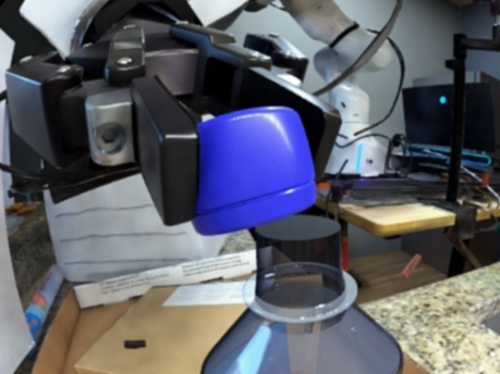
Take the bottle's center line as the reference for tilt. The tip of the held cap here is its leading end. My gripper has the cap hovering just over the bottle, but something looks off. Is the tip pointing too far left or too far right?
Too far right.
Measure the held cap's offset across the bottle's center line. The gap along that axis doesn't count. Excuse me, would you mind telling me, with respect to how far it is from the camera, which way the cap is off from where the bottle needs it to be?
Too near the camera
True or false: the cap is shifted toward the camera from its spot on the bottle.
True
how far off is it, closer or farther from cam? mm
closer, 7.6 mm
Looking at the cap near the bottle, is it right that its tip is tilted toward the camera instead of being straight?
Yes
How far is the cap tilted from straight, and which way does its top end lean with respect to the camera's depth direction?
5 degrees, top end away from the camera
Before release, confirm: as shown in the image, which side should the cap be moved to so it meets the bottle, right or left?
Right
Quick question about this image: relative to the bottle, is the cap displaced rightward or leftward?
It's displaced leftward.
